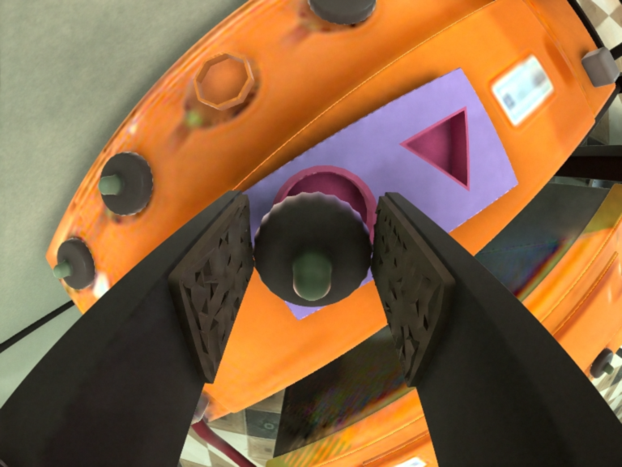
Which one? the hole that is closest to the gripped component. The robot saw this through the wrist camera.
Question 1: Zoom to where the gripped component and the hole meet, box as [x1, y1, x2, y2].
[200, 60, 440, 300]
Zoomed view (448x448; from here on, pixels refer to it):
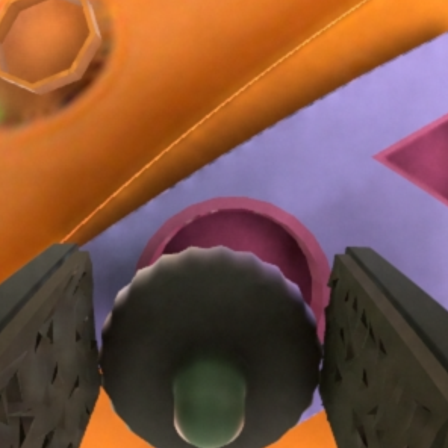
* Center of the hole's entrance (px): [233, 299]
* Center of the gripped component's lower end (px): [210, 347]
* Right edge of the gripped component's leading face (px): [316, 347]
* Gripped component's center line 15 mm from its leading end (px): [209, 392]
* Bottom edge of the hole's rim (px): [232, 386]
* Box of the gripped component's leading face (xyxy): [105, 243, 316, 434]
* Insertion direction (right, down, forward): [0.04, -0.20, 0.98]
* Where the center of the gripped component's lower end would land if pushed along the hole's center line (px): [214, 321]
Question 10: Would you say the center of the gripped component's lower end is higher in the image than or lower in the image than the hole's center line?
Lower
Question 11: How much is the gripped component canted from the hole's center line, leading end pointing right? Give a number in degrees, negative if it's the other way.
-1.4
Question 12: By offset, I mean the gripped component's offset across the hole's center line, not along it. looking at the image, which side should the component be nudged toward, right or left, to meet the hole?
right
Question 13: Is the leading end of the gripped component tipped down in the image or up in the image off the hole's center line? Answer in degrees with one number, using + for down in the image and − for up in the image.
-11.3
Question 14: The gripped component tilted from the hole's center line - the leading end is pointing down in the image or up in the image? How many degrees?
11.3° up
